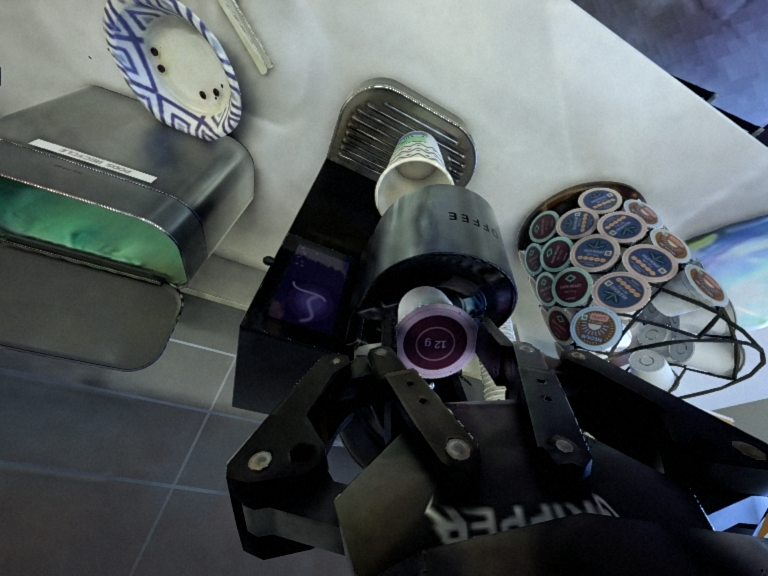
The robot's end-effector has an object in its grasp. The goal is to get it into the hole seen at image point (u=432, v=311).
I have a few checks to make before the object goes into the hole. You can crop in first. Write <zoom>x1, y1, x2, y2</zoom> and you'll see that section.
<zoom>300, 230, 500, 430</zoom>
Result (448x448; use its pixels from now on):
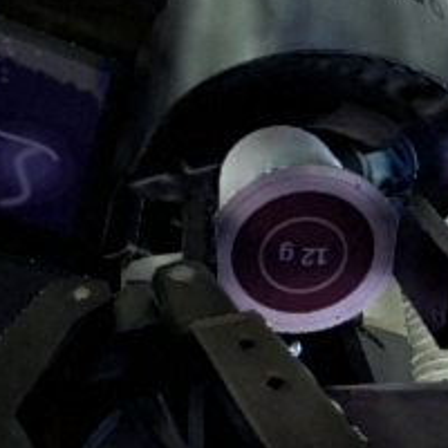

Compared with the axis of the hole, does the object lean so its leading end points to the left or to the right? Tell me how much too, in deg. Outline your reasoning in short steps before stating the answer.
Leading end at (277, 177)
30 mm back along its center line: (293, 226)
If it were straight, that would be at (277, 259)
The difference has a component of 17.2 px to the right
At about 3.55 px/mm, that's 17.2 / 3.55 = 4.8 mm
Its rear end leans asin(4.8 / 30) = 9° that way, so its leading end points to the left
Answer: Left, 9°

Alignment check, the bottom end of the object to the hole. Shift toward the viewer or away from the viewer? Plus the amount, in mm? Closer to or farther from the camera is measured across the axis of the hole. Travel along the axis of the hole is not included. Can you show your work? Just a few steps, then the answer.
Leading end at (277, 177), hole at (297, 182)
Gap along the axis ≈ 18.3 mm
Pushed straight in, it lands at (277, 135)
Its miss has a component of 47.3 px toward the viewer
Scale that way ≈ 1.76 px/mm
Offset = 47.3 / 1.76 = 26.9 mm
Answer: Away, 26.9 mm

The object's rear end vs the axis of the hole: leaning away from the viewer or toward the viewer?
Toward

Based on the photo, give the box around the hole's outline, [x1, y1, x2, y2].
[224, 134, 372, 222]

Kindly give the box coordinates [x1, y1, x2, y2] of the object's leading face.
[220, 124, 333, 227]

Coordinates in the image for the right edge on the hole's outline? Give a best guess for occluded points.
(373, 182)

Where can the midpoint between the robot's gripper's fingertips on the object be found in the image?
(297, 229)

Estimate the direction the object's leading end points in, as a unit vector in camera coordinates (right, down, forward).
[-0.02, -0.38, 0.93]

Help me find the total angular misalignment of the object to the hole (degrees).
27°
